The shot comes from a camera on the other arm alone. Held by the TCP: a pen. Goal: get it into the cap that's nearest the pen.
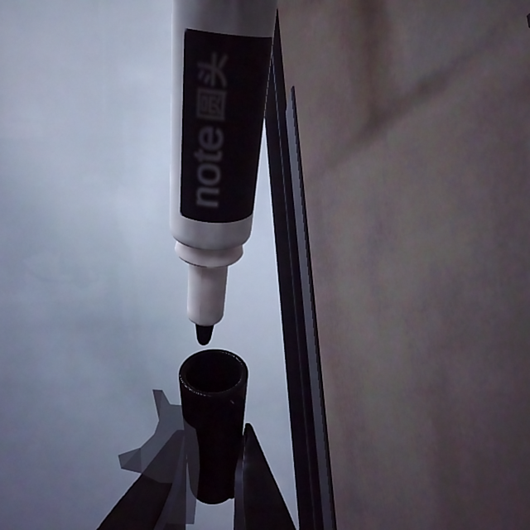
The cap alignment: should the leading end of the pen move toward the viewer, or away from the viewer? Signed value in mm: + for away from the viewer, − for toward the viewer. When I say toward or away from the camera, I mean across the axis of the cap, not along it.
-4.9
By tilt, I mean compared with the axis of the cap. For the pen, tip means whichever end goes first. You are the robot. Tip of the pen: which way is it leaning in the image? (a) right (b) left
b
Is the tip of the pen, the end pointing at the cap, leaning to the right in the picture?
No
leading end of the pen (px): (203,344)
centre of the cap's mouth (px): (213,370)
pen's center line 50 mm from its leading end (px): (218,100)
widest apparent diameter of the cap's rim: 57 px
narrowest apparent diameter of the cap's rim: 39 px
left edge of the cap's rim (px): (184,371)
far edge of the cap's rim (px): (213,352)
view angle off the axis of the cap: 47°
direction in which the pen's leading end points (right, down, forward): [-0.11, 0.86, 0.50]
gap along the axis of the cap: 3.0 mm
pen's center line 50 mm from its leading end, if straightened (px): (202,99)
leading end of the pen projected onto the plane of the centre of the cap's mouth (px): (203,355)
